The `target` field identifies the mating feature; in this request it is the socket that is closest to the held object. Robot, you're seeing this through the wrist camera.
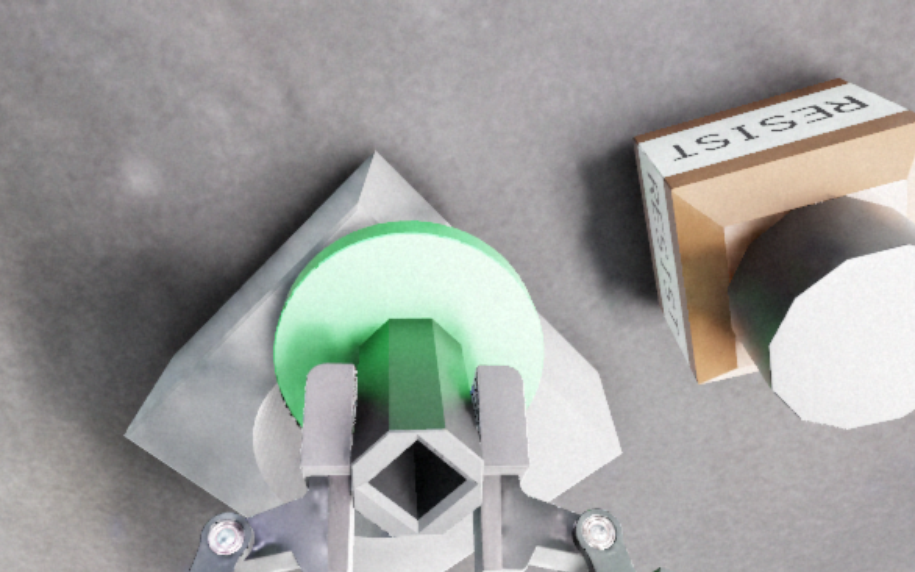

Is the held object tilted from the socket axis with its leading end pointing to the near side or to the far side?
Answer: far side

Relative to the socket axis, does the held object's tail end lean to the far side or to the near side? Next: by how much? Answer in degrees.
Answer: near side, 5°

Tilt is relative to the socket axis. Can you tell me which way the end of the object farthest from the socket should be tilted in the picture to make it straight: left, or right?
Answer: Left

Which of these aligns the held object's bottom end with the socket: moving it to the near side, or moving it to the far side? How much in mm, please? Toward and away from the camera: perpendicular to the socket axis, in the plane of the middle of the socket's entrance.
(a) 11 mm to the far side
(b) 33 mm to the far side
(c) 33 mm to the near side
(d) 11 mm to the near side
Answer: b

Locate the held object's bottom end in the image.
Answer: (409, 346)

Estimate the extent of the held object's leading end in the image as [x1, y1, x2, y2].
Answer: [279, 220, 537, 451]

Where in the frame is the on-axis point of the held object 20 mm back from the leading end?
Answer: (412, 393)

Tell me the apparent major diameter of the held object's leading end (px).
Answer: 258 px

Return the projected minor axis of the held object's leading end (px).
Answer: 231 px

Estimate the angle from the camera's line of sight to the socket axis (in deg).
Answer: 39°

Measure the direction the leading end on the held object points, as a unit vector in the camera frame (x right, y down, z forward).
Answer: [-0.08, -0.48, 0.87]

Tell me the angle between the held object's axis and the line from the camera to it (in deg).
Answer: 26°

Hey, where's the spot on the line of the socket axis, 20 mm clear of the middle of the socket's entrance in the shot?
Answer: (362, 511)

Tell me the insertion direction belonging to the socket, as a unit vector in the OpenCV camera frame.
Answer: [0.01, -0.54, 0.84]

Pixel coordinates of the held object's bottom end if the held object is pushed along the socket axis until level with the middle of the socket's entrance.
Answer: (410, 336)

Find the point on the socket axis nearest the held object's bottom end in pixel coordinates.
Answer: (370, 463)
